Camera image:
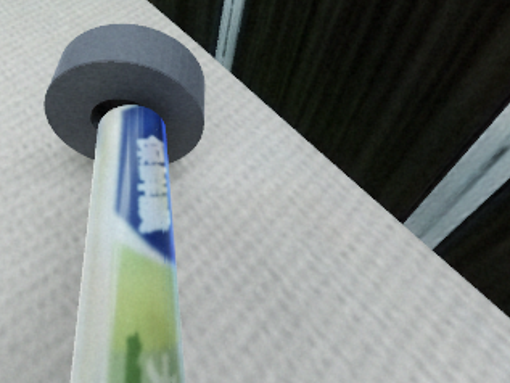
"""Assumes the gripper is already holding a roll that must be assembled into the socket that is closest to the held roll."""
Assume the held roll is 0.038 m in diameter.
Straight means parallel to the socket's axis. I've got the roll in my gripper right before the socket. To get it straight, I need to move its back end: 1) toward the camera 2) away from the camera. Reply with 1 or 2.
2
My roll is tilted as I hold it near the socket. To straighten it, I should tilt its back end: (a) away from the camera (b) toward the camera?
a
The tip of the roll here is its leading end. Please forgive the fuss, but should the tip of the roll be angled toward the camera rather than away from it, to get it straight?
Yes
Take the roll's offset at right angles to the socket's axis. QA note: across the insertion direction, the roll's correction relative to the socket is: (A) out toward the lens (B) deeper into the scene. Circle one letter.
B
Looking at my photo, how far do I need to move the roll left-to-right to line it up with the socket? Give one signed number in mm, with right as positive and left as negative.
-6 mm
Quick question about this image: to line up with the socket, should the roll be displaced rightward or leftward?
It should be displaced leftward.
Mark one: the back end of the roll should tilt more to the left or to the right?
left
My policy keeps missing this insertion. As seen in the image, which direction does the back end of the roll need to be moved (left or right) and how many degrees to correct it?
Left, 6.4 degrees
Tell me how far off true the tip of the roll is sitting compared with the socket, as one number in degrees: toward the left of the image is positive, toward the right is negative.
6.4°
